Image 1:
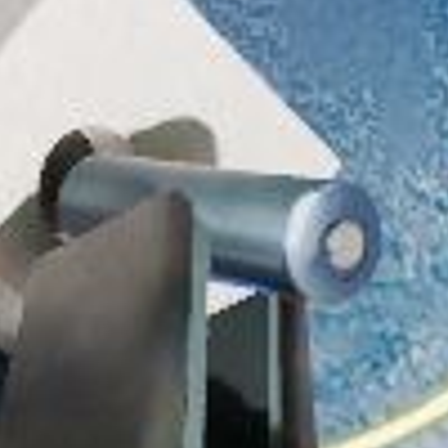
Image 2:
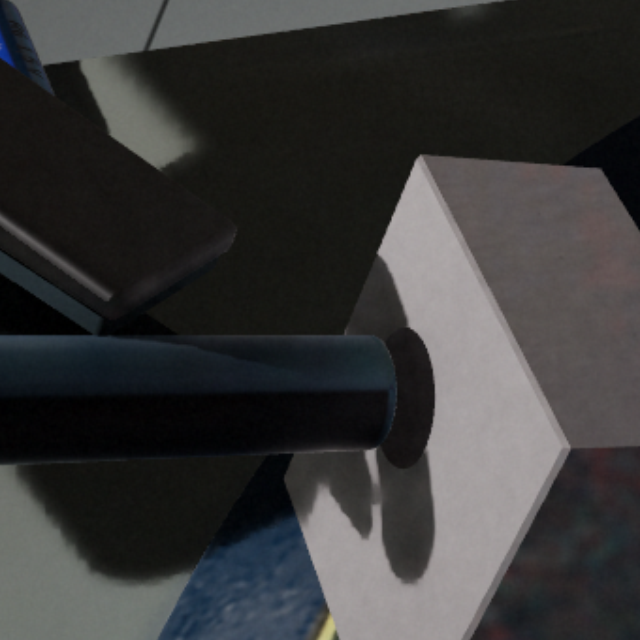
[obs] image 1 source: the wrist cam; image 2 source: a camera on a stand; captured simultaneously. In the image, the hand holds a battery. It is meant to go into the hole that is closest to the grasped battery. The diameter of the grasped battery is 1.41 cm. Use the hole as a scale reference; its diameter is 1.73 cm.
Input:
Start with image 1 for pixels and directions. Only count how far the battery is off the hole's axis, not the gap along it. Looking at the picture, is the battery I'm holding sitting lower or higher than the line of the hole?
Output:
lower
